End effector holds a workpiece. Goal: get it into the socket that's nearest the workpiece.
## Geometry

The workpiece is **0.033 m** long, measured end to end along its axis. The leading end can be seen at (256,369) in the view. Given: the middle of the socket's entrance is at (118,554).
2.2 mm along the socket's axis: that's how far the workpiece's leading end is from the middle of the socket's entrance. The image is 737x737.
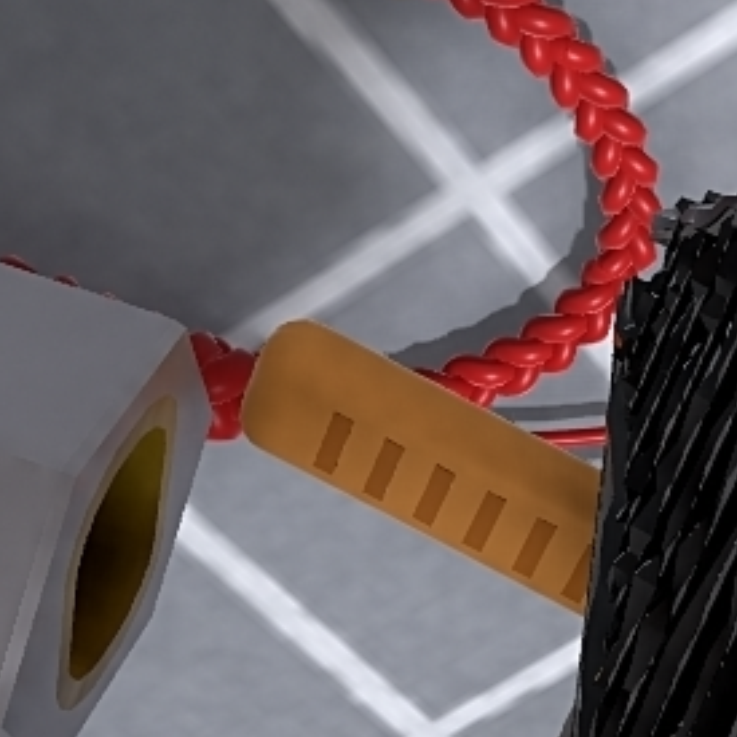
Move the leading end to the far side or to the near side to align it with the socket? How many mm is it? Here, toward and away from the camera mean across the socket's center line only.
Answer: Near side, 3.2 mm

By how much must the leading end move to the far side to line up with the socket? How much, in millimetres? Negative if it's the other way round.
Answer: -3.2

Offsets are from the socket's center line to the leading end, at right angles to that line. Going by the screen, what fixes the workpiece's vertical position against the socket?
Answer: Bring it lower

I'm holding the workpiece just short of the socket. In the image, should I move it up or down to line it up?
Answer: down

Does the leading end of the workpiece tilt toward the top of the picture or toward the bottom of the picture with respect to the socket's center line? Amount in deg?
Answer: Up, 9°

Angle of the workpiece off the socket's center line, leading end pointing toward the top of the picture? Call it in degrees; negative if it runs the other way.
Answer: 9

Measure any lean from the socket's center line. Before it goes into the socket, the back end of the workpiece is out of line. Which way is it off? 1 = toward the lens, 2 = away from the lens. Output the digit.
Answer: 2

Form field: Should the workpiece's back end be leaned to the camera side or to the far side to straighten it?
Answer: The back end should be leaned 3° to the camera side.

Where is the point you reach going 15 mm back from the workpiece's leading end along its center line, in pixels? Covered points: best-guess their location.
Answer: (541,517)

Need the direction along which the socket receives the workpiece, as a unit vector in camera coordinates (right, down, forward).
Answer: [-0.95, -0.31, -0.01]

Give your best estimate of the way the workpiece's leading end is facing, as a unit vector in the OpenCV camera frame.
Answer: [-0.88, -0.47, -0.04]

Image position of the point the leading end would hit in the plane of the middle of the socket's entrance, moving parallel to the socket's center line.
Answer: (211,354)
